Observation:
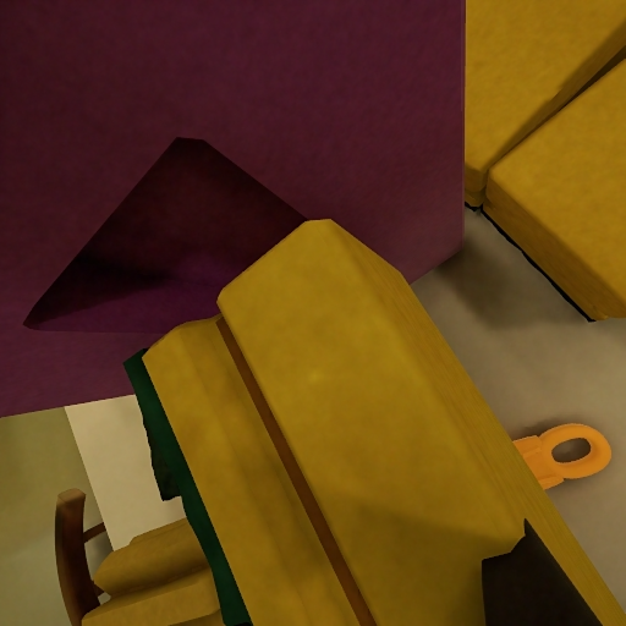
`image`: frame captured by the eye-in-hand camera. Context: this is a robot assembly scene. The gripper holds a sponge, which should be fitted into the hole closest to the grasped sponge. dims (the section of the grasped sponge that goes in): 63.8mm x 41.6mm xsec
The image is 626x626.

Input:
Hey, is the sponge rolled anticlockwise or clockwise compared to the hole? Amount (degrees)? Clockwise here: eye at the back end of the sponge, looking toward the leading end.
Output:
1 degree anticlockwise
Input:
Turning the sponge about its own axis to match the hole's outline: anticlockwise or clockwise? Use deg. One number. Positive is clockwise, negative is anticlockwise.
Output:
1
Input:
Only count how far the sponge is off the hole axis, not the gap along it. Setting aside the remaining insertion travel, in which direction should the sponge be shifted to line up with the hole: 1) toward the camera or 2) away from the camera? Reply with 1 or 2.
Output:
1
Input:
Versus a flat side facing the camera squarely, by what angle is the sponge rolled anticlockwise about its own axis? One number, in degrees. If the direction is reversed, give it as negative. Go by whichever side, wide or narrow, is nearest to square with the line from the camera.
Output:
22
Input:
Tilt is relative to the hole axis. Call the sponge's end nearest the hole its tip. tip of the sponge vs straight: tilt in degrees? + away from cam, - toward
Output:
-5°
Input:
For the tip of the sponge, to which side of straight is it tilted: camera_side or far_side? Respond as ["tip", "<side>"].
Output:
["tip", "camera_side"]
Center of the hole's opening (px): [240, 283]
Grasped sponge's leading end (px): [298, 300]
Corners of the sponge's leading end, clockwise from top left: [118, 359], [307, 198], [396, 268], [296, 335]
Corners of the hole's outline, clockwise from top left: [183, 124], [359, 258], [259, 334], [13, 331]
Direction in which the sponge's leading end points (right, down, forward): [-0.48, -0.85, 0.22]
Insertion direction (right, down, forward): [-0.48, -0.82, 0.30]
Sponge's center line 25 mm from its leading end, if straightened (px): [355, 399]
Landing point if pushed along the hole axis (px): [281, 269]
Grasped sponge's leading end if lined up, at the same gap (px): [257, 316]
